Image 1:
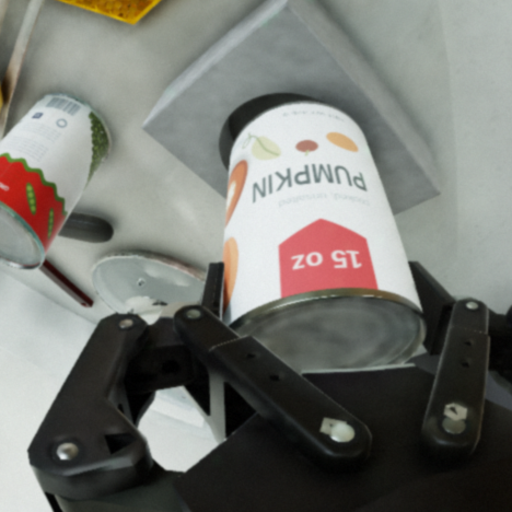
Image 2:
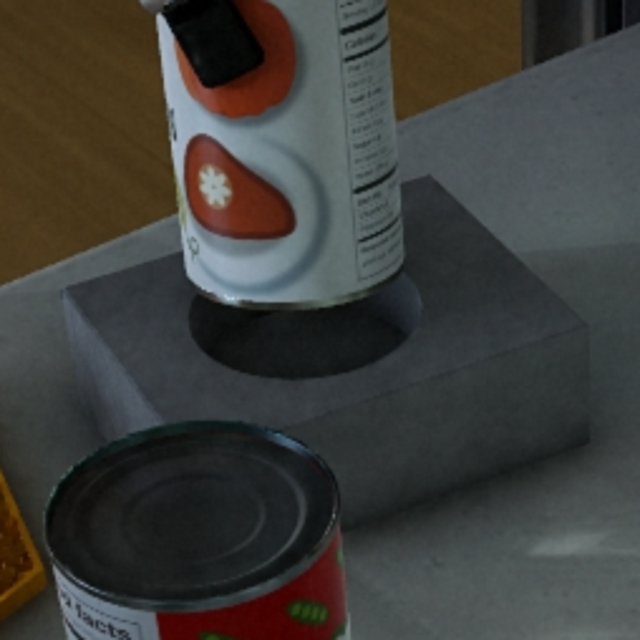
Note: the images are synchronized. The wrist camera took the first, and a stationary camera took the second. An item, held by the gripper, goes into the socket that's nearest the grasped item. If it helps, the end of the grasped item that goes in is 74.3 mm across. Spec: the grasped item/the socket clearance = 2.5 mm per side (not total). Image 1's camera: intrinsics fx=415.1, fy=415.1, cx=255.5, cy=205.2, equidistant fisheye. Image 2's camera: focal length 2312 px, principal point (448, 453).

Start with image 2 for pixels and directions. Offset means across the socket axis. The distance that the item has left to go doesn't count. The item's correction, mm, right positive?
1.5 mm
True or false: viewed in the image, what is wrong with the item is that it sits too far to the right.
False
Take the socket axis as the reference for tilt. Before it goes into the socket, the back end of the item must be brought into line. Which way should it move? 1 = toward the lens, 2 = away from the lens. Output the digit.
1
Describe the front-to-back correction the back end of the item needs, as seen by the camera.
Leaning toward the camera
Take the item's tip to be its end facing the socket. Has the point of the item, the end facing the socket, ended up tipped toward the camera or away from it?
Toward the camera
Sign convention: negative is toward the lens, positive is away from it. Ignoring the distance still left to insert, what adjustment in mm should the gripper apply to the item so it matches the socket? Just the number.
-8.5
